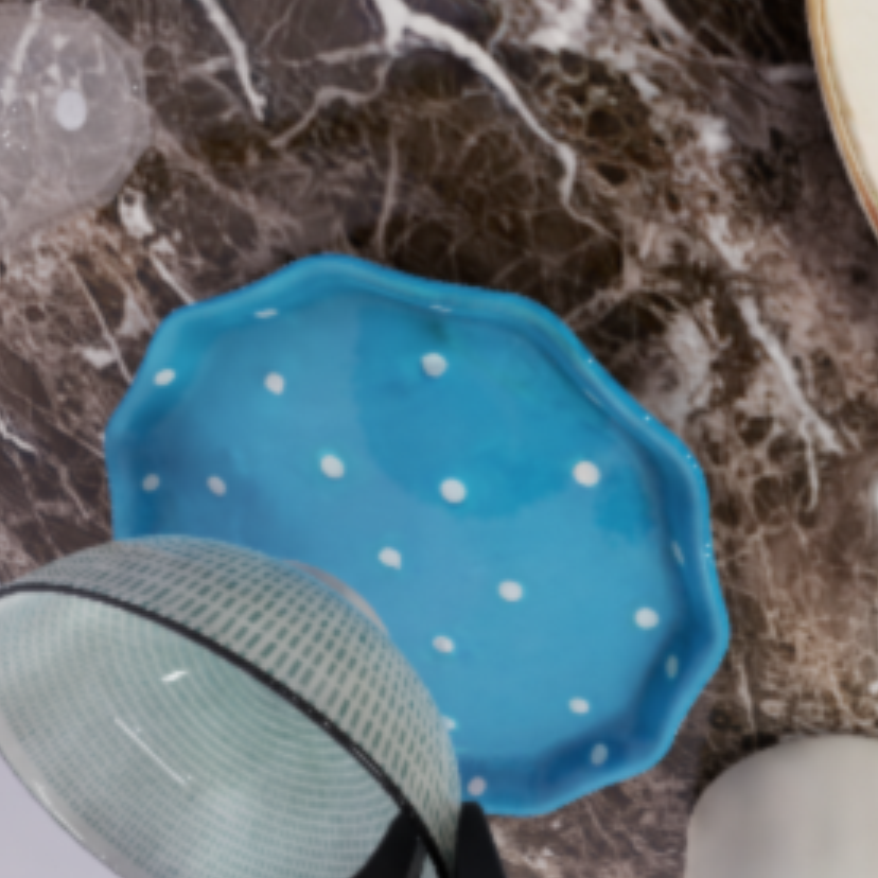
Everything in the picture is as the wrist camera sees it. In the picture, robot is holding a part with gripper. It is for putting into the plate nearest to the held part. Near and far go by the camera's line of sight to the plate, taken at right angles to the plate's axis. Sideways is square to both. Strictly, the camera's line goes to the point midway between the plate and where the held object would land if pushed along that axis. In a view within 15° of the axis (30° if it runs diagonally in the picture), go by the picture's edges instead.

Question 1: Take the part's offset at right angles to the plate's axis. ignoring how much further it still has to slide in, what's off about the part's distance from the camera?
it's too close
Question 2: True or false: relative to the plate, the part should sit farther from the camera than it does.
True
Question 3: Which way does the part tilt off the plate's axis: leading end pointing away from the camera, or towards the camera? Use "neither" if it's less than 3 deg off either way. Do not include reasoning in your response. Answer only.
neither
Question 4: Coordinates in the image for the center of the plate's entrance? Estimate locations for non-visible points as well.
(376, 598)
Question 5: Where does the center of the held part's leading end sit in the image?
(307, 634)
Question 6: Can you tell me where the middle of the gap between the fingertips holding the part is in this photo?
(448, 821)
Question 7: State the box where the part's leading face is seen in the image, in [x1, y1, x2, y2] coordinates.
[225, 555, 397, 704]
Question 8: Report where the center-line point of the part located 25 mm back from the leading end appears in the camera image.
(258, 704)
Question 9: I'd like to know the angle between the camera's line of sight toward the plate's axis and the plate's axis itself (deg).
44
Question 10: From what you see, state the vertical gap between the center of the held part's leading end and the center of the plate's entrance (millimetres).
40.1
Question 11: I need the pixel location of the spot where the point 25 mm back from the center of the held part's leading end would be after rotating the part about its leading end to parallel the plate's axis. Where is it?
(258, 704)
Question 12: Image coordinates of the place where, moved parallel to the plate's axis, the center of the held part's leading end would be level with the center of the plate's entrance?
(370, 546)
